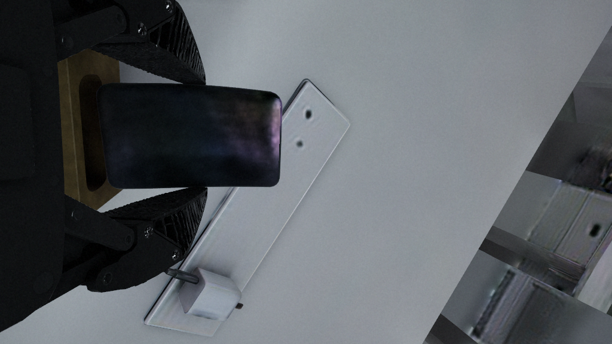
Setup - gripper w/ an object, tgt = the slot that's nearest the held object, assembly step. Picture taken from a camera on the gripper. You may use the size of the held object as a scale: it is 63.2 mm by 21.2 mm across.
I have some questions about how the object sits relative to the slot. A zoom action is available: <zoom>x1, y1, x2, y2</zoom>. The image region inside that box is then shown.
<zoom>10, 0, 310, 300</zoom>
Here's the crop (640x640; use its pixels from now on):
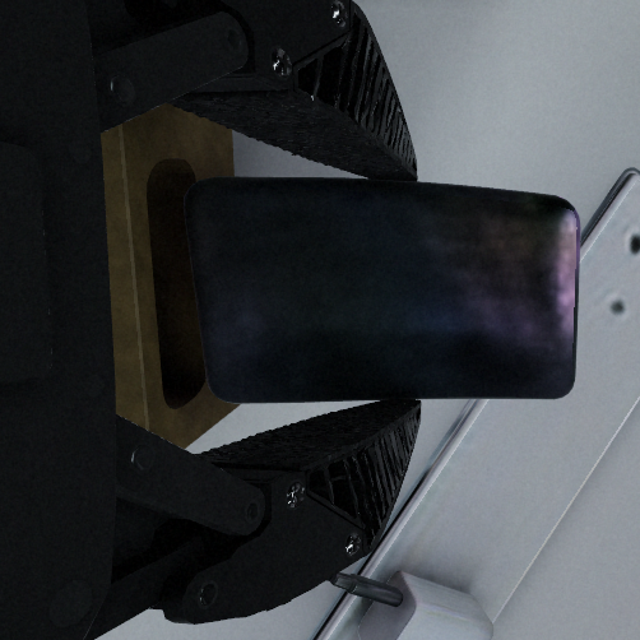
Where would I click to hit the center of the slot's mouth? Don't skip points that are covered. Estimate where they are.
(180, 286)
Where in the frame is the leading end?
(198, 289)
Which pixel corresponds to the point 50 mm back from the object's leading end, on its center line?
(389, 293)
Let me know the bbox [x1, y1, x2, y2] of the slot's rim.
[146, 157, 207, 407]
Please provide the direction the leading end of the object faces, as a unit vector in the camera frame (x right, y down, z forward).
[-0.98, 0.00, -0.19]
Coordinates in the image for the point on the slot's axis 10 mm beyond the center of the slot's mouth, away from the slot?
(219, 289)
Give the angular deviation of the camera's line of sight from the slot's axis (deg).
64°
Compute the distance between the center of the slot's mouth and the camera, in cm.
22.3 cm
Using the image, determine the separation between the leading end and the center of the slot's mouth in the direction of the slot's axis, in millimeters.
4.5 mm
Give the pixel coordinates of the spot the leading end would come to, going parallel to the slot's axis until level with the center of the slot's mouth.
(180, 287)
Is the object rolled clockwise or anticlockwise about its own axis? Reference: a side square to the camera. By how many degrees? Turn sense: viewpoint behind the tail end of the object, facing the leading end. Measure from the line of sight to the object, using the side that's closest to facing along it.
anticlockwise, 10°
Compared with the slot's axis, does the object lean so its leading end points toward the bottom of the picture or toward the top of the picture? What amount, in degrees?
down, 4°
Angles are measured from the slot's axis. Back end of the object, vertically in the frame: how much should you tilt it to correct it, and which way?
4°, down
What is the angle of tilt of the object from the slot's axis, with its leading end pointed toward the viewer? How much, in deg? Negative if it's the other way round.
3
